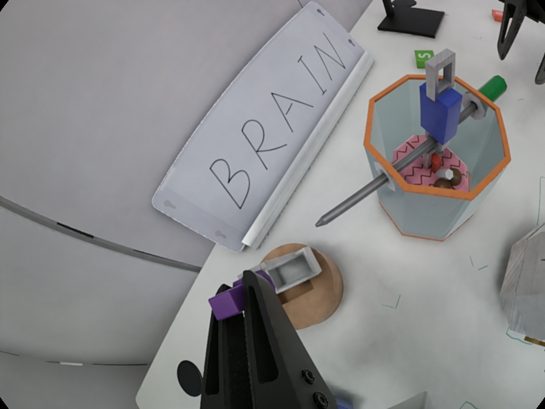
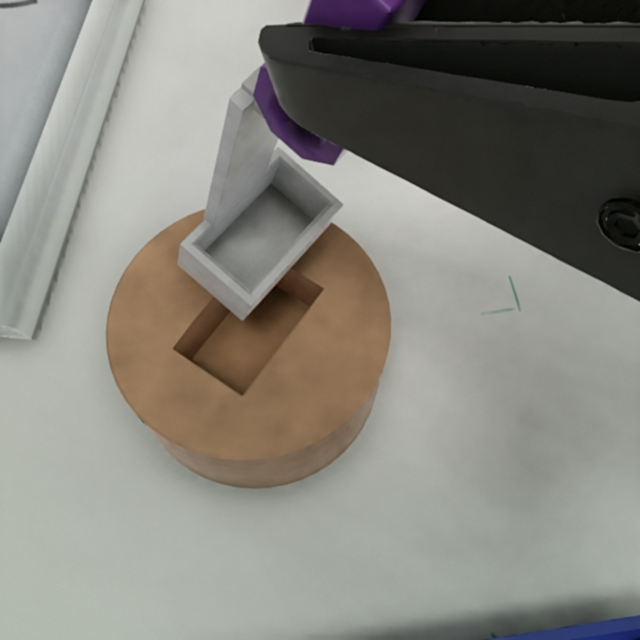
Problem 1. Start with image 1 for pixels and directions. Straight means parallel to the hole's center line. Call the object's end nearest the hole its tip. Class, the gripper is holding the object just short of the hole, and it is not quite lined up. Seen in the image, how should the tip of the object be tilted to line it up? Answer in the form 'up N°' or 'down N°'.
down 15°

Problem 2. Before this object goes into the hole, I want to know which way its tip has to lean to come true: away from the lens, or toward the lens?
Toward the lens

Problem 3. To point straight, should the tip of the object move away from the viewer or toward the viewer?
toward

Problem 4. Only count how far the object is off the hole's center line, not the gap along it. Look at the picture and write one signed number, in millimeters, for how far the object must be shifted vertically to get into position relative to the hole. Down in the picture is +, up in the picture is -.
+16.4 mm

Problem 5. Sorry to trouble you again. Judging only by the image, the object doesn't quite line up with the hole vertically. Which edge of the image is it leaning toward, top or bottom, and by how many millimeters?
Top, 16.4 mm

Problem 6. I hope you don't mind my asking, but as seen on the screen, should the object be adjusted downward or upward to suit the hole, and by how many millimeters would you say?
Downward, 16.4 mm

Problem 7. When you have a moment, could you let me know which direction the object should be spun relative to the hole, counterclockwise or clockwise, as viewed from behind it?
Counterclockwise

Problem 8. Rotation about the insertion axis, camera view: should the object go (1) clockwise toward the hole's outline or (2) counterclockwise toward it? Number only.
2

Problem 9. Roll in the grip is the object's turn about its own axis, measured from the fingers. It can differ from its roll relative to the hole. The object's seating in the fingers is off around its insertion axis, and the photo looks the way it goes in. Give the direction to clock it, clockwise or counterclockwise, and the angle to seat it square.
counterclockwise, 5°

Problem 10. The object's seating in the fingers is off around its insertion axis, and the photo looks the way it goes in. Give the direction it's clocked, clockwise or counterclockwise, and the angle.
clockwise, 5°

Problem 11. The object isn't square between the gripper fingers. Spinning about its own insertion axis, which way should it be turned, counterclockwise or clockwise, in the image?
counterclockwise

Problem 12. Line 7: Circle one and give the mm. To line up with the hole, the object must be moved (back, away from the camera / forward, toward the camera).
Back, away from the camera, 7.0 mm

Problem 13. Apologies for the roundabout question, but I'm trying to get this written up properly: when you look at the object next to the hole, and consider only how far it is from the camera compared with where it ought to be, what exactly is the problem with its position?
It's too close to the camera

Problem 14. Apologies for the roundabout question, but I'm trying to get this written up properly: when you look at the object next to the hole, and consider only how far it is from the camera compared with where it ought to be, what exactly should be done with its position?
Move it farther from the camera
